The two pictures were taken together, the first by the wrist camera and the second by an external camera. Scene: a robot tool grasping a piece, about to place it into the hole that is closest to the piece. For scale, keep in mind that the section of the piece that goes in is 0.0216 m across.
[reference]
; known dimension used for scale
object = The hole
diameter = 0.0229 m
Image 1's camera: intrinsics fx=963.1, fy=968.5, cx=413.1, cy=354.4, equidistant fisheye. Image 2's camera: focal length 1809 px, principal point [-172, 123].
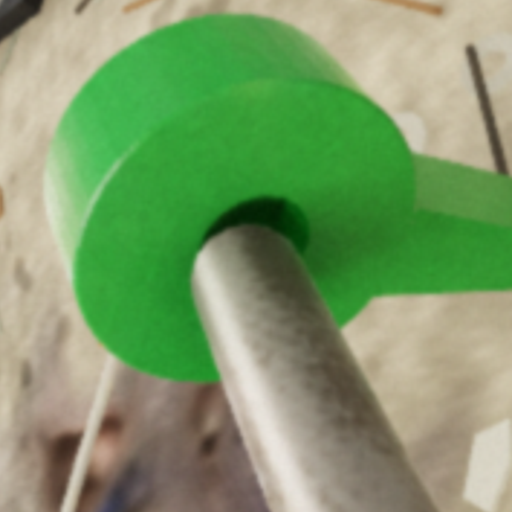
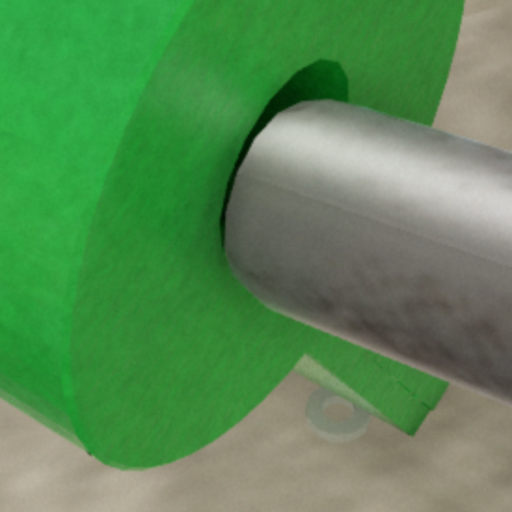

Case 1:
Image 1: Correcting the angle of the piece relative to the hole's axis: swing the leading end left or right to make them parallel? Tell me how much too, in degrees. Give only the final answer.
3° left

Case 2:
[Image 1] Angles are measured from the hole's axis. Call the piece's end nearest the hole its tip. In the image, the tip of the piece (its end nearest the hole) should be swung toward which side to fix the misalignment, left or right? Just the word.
left

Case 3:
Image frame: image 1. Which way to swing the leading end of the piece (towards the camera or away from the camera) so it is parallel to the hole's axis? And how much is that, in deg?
9° towards

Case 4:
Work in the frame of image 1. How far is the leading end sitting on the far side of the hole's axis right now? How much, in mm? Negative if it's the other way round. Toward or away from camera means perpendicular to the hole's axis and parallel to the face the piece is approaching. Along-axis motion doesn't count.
1.1

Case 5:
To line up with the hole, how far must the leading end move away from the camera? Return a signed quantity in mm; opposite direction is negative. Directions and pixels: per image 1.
-1.1

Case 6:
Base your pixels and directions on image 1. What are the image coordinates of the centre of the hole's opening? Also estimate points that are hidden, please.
[255, 246]

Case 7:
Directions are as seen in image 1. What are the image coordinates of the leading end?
[243, 269]

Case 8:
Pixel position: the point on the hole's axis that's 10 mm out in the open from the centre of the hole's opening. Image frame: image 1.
[273, 277]

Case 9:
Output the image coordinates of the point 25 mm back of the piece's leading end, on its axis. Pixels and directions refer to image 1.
[277, 346]

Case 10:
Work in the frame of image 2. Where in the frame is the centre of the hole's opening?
[286, 163]

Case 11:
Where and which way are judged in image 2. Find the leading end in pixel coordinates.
[284, 196]

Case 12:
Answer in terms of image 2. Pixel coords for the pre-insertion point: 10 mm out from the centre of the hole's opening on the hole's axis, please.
[372, 204]

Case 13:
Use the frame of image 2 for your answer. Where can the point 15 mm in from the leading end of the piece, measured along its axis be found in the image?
[418, 244]

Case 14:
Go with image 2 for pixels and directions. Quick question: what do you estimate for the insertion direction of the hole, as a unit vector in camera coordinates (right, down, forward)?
[-0.71, -0.39, 0.59]

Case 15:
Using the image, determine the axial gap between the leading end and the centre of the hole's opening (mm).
2.7

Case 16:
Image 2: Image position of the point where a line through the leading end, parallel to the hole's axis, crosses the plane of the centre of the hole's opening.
[261, 185]

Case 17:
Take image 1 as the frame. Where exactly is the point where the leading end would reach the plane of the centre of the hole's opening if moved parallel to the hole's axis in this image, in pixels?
[238, 261]

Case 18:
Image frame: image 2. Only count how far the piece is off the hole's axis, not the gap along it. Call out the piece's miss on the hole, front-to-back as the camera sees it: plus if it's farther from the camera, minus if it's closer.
-3.2 mm

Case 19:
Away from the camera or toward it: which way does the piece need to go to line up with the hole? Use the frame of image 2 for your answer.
away
